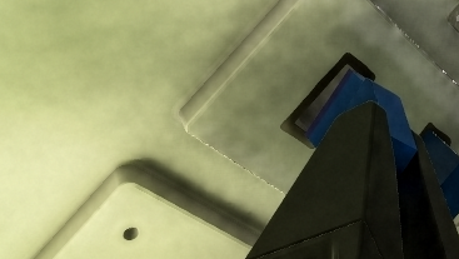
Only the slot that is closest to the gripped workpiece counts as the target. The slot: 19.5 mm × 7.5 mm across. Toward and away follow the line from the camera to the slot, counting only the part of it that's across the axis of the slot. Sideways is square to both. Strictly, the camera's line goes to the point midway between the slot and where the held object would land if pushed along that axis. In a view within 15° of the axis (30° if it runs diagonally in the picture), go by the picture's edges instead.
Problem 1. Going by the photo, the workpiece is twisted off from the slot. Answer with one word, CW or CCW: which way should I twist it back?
CW
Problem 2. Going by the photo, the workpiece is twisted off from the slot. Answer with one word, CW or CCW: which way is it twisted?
CCW
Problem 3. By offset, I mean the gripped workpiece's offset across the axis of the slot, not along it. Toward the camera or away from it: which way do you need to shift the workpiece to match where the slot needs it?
Away
